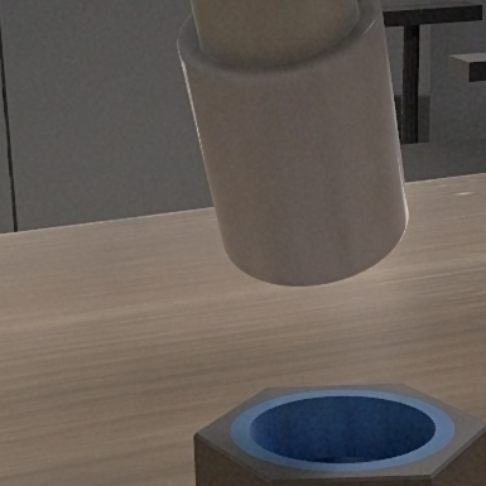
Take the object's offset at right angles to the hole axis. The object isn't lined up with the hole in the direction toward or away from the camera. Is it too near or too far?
Too far
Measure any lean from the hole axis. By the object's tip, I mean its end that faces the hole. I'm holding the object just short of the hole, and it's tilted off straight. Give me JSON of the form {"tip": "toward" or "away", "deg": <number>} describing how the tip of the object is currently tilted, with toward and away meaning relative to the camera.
{"tip": "away", "deg": 23}
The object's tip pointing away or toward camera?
away
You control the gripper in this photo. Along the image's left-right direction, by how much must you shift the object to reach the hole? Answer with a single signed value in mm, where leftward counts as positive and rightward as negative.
-4 mm
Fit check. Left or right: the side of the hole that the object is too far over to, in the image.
Left
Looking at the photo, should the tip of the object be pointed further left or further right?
It should be pointed further left.
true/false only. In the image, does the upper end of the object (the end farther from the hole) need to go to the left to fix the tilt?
false
